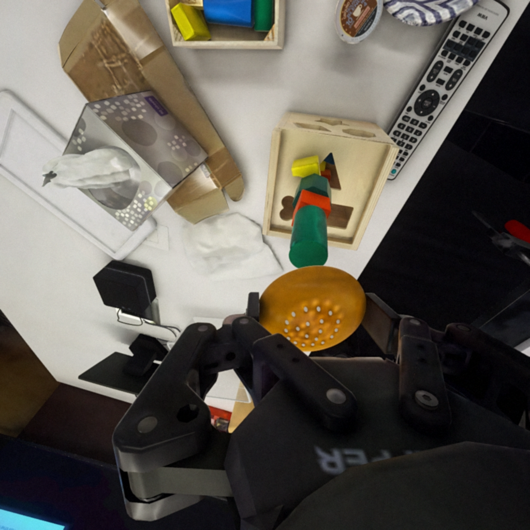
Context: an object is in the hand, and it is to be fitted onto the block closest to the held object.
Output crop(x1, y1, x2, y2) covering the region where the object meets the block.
crop(220, 200, 380, 360)
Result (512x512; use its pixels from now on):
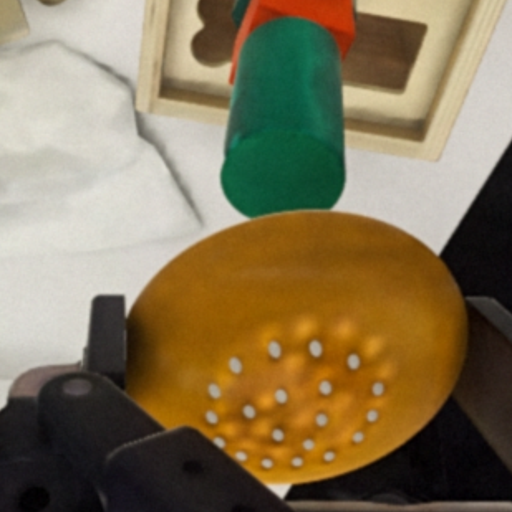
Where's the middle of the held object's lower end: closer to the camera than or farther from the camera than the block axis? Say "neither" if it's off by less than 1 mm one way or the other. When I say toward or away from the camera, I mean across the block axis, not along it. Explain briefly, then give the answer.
Leading end at [286, 344], block at [281, 182]
Gap along the axis ≈ 42.4 mm
Pushed straight on, it lands at [291, 216]
Its miss has a component of 33.6 px farther from the camera
Scale that way ≈ 3.15 px/mm
Offset = 33.6 / 3.15 = 10.7 mm
So: Farther
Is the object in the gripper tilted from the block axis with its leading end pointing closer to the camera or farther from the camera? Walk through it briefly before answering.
Leading end at [286, 344]
10 mm back along its center line: [297, 380]
If it were straight, that would be at [284, 381]
The difference has a component of 1.8 px closer to the camera
At about 3.16 px/mm, that's 1.8 / 3.16 = 0.6 mm
Its tail end leans asin(0.6 / 10) = 3° that way, so its leading end points farther from the camera
So: Farther
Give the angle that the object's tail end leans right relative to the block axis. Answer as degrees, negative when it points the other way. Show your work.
Leading end at [286, 344]
10 mm back along its center line: [297, 380]
If it were straight, that would be at [284, 381]
The difference has a component of 12.6 px right
At about 5.09 px/mm, that's 12.6 / 5.09 = 2.5 mm
Its tail end leans asin(2.5 / 10) = 14° that way, so its leading end points left
So: 14
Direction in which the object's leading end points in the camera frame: [-0.07, -0.58, 0.81]
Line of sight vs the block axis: 37°
